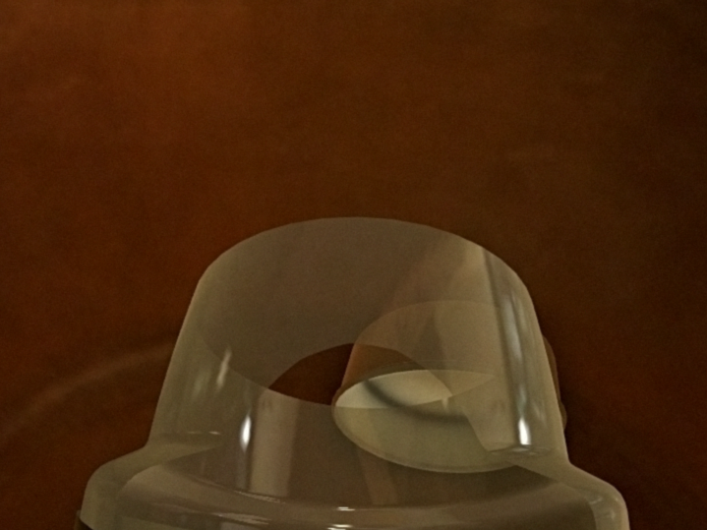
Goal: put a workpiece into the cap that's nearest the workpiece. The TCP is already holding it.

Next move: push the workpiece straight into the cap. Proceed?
Not yet. Tilt the workpiece's back end 10.2° to the left and 8.5° toward the viewer, pivoting on its leading end. Move the workpiece 0.013 m to the right and 0.027 m away from the viewer. Then push it straight in.
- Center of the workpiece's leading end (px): (361, 350)
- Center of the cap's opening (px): (447, 433)
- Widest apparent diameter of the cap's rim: 227 px
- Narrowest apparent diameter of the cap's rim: 103 px
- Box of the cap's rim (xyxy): [336, 368, 562, 471]
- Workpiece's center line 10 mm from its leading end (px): (358, 442)
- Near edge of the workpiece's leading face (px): (350, 216)
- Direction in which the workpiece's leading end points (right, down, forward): [0.02, -0.77, 0.64]
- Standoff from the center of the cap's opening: 0.005 m
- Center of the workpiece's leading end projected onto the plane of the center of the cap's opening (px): (371, 317)
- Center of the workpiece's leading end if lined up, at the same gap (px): (444, 459)
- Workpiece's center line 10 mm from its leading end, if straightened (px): (337, 435)
